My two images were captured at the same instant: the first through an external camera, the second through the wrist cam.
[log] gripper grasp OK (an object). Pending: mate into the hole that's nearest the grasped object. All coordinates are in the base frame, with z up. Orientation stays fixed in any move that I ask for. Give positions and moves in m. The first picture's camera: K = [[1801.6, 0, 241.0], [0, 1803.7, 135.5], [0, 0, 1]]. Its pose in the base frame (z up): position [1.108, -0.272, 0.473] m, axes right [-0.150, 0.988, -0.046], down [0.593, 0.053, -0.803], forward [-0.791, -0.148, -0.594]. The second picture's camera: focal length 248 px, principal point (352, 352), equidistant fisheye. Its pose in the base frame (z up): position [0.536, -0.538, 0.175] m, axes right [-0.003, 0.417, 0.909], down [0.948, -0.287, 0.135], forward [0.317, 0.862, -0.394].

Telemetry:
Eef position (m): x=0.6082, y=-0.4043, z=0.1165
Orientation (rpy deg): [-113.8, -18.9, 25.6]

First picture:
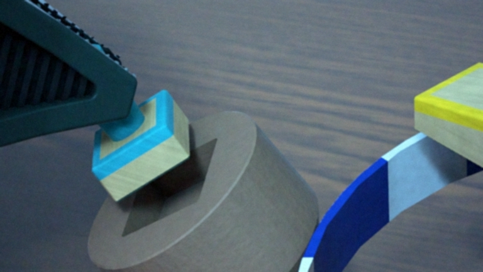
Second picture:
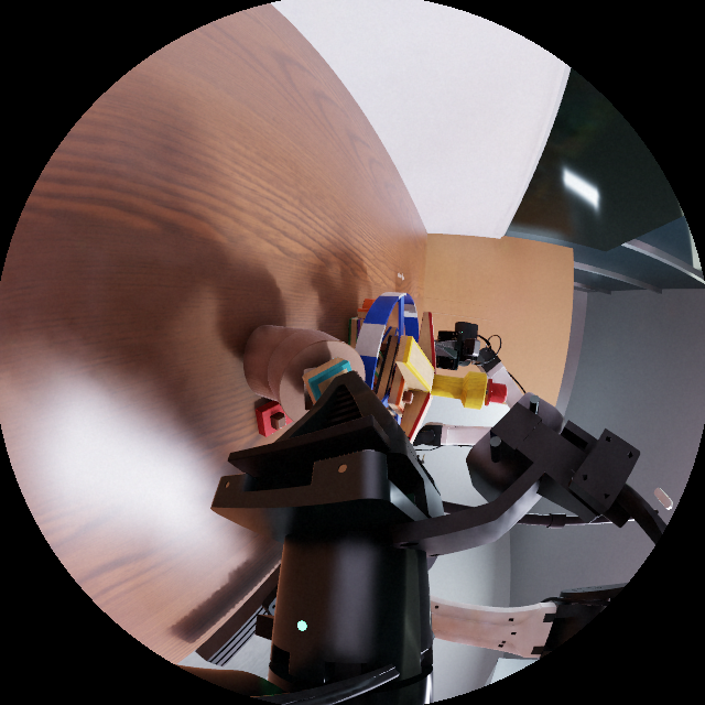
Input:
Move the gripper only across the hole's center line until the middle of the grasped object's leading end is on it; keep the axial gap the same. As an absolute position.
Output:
x=0.6153, y=-0.4023, z=0.1178

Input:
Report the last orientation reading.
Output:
[-113.8, -18.9, 25.6]

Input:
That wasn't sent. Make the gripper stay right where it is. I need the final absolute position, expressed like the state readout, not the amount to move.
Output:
x=0.6082, y=-0.4043, z=0.1165
